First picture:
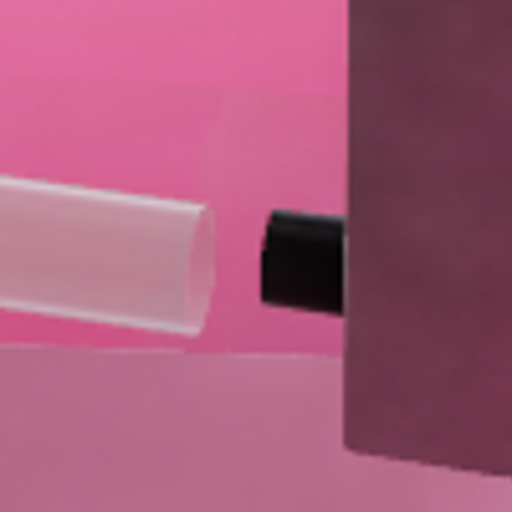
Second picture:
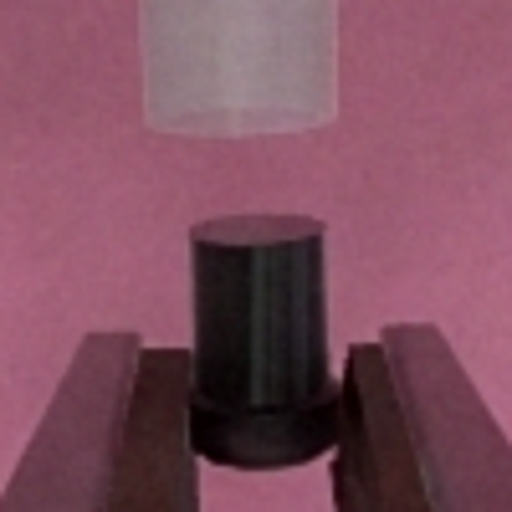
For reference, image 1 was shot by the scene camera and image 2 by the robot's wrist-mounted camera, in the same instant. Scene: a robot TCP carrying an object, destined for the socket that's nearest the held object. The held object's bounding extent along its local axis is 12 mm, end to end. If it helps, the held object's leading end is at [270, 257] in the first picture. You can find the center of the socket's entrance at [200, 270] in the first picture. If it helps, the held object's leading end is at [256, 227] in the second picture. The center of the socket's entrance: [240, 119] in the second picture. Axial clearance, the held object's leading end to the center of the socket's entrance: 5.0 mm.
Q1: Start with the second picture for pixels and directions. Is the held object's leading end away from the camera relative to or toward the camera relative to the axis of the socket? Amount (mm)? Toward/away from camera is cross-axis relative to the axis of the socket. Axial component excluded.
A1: Toward, 1.5 mm
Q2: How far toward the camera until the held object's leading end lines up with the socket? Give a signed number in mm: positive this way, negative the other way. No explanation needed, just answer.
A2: -1.5
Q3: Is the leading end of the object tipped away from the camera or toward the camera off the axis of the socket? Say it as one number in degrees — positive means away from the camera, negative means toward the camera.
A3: 1
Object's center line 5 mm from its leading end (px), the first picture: [337, 266]
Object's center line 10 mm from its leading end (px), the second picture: [263, 414]
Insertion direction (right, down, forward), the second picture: [-0.04, -0.89, -0.46]
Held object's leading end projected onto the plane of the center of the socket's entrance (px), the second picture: [254, 124]
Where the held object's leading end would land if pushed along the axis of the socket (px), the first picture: [202, 248]
